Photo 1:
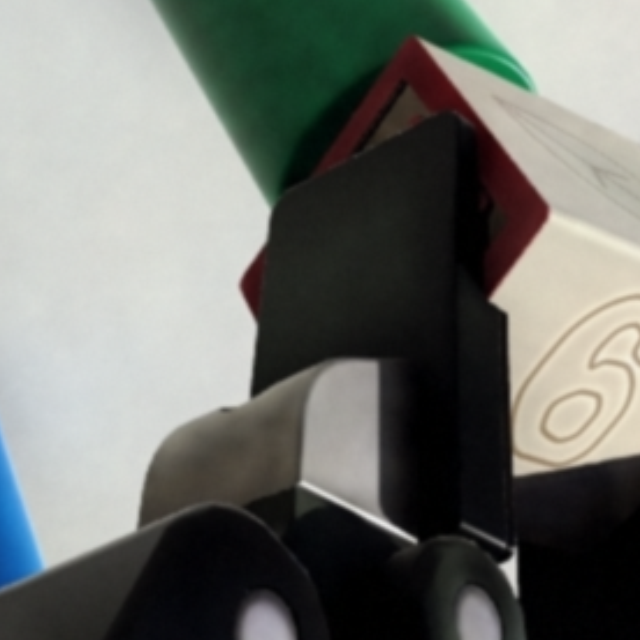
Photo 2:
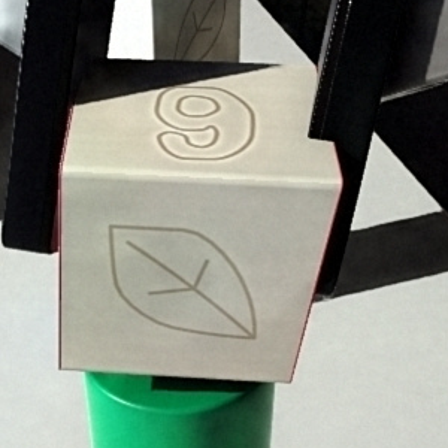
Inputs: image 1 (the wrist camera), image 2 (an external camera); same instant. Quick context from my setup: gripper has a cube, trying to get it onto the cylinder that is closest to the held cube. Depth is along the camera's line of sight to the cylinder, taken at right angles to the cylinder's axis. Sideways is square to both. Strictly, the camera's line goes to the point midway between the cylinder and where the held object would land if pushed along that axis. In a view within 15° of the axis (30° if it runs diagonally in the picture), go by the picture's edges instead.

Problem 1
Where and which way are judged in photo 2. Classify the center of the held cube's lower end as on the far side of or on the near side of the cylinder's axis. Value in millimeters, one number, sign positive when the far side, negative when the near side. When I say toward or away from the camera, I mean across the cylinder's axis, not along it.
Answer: 0.2
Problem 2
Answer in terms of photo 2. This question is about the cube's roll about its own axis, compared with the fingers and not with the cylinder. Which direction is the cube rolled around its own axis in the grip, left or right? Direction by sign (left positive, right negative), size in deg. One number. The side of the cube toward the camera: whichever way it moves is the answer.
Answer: -10
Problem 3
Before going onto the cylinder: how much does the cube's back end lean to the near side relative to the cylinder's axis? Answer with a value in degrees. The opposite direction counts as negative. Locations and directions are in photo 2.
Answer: 4
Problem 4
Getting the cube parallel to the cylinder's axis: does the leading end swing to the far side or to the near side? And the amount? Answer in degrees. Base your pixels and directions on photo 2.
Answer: Near side, 4°
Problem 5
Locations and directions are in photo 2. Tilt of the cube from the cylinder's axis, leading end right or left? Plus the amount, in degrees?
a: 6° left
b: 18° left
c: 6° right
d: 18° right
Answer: a
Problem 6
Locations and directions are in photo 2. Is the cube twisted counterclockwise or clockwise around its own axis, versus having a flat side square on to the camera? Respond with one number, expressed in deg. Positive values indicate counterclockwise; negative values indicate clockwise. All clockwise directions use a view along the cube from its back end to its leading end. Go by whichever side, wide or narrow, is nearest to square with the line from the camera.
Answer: 5
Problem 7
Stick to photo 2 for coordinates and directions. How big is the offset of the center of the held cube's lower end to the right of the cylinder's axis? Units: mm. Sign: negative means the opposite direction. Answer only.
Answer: -0.5
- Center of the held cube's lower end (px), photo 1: (443, 207)
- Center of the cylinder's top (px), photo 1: (415, 166)
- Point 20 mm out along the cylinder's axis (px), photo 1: (503, 298)
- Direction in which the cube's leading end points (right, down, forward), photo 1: [-0.40, -0.47, 0.78]
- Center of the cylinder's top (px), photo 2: (178, 345)
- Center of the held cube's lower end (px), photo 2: (174, 310)
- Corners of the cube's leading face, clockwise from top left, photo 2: (75, 245), (274, 255), (293, 387), (58, 373)
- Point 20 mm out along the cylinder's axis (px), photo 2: (176, 224)
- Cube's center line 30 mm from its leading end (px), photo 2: (199, 111)
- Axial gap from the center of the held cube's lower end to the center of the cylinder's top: 6.2 mm
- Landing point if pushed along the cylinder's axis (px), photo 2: (175, 344)
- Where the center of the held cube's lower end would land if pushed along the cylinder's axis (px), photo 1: (418, 168)
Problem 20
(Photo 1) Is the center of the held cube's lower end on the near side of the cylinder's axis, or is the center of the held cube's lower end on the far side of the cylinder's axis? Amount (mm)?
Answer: Far side, 0.5 mm
